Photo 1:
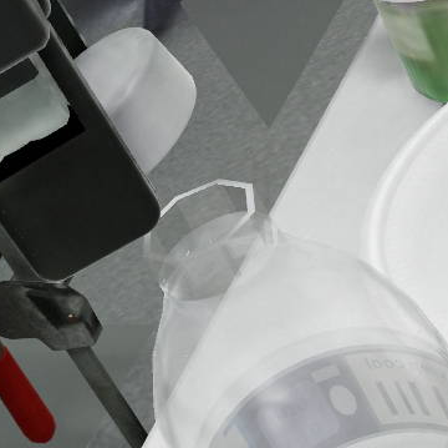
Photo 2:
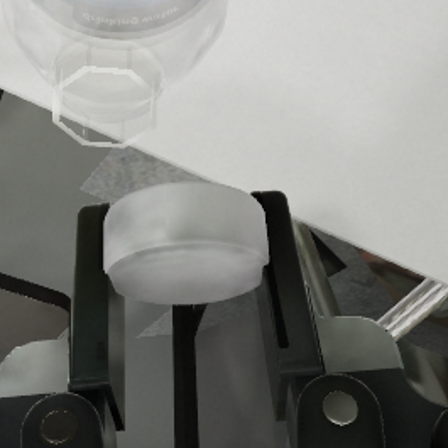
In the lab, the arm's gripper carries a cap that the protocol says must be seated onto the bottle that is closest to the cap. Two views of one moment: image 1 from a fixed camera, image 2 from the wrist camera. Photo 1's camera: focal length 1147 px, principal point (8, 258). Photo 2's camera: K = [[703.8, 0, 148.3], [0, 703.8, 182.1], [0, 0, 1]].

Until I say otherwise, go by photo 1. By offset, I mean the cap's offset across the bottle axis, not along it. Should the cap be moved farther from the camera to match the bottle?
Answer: Yes
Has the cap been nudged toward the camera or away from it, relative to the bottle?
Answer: Toward it
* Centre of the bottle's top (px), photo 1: (197, 220)
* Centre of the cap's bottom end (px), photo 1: (127, 141)
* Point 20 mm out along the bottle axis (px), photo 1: (149, 138)
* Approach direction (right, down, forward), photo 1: [0.51, 0.73, 0.46]
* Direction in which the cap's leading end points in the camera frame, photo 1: [0.69, 0.60, 0.41]
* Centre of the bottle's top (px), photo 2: (106, 109)
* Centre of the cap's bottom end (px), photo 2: (183, 218)
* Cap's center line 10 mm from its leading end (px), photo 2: (186, 268)
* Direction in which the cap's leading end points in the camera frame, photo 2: [-0.03, -0.87, 0.49]
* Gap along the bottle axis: 2.90 cm
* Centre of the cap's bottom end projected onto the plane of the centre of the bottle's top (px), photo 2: (180, 111)
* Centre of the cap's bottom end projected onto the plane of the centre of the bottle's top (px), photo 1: (203, 269)
